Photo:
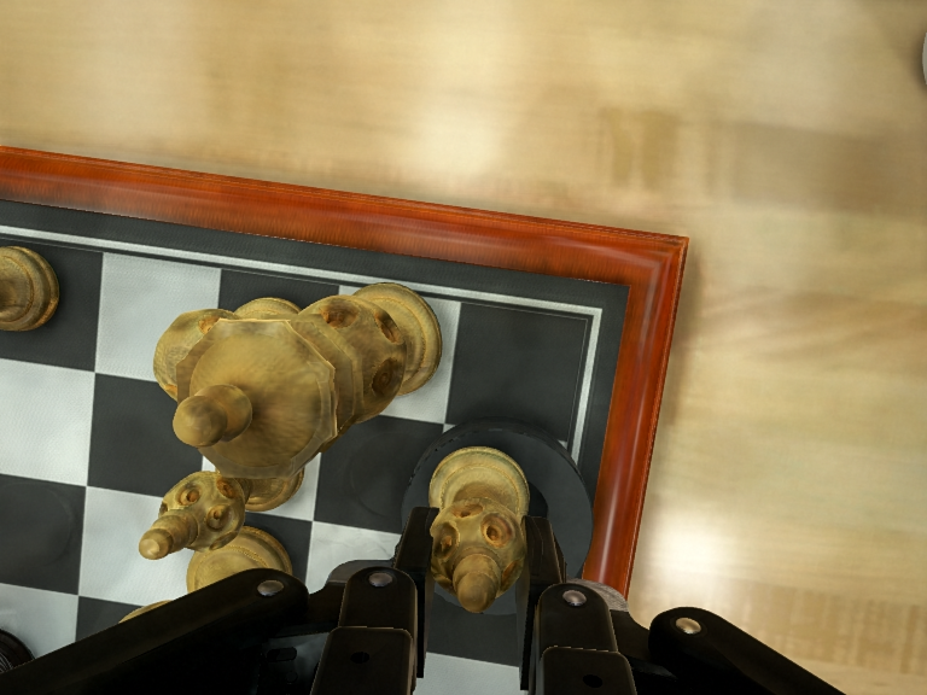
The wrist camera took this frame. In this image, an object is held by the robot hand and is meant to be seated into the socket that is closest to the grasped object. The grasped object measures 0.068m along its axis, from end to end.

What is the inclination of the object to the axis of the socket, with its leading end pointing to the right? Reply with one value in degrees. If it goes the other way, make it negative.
-1
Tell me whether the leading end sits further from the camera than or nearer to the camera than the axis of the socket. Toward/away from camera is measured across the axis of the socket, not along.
Nearer
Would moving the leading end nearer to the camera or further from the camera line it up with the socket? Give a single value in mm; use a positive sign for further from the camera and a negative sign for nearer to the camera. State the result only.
11.8
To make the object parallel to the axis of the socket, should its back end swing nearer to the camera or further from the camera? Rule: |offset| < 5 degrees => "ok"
ok
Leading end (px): x=478, y=493
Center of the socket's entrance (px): x=496, y=524
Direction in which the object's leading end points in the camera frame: [0.03, -0.05, 1.00]
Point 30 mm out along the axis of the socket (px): x=496, y=568
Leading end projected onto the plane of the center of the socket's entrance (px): x=479, y=485
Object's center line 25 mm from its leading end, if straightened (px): x=475, y=526
